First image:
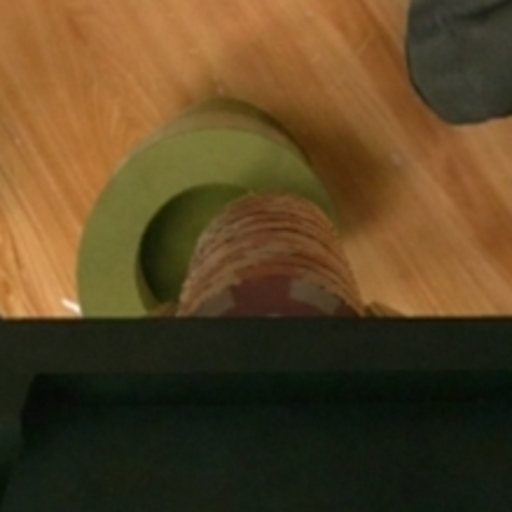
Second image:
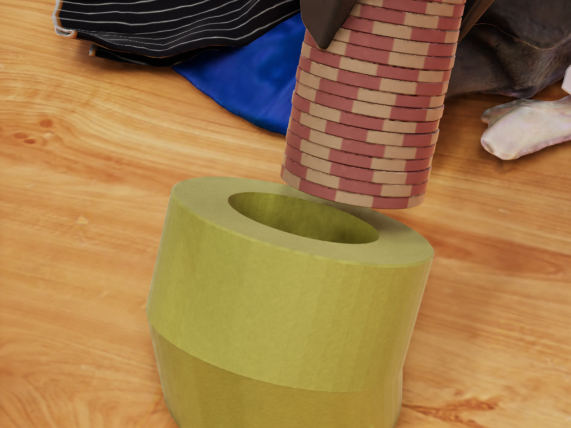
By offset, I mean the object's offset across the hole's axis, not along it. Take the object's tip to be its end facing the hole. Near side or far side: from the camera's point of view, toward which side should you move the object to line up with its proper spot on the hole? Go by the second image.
Near side

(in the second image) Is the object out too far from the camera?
Yes

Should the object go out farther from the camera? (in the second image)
No

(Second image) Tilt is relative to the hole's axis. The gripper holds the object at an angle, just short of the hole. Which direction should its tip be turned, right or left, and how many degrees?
Left, 3.8 degrees

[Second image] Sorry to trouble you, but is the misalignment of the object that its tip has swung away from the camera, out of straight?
Yes

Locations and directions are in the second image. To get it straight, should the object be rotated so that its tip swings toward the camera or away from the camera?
Toward the camera

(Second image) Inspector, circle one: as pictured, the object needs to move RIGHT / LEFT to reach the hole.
Left

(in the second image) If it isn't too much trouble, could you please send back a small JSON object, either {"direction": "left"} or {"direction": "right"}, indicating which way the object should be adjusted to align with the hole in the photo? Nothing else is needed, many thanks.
{"direction": "left"}

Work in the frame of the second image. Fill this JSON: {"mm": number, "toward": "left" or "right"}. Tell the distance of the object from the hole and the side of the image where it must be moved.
{"mm": 10, "toward": "left"}
